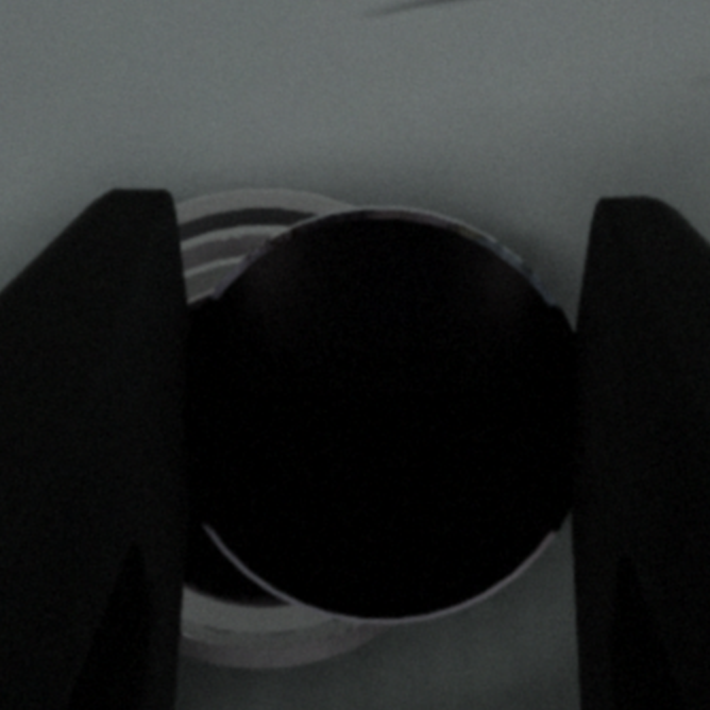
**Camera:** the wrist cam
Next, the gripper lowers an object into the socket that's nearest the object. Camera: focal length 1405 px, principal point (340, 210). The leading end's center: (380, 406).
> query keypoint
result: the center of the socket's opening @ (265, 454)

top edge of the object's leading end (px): (381, 204)
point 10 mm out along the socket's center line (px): (269, 505)
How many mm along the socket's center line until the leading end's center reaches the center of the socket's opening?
Unclear when looking along the axis: roughly 2 to 13 mm. A side view would settle it.
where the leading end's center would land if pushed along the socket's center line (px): (360, 361)
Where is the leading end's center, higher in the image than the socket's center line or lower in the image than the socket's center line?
higher
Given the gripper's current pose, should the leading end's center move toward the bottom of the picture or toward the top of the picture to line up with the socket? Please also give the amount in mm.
down, 5 mm
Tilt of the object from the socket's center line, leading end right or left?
right
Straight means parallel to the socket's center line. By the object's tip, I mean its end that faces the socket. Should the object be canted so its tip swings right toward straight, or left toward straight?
Left
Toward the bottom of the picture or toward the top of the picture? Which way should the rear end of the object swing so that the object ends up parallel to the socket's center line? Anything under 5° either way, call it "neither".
neither
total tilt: 6°
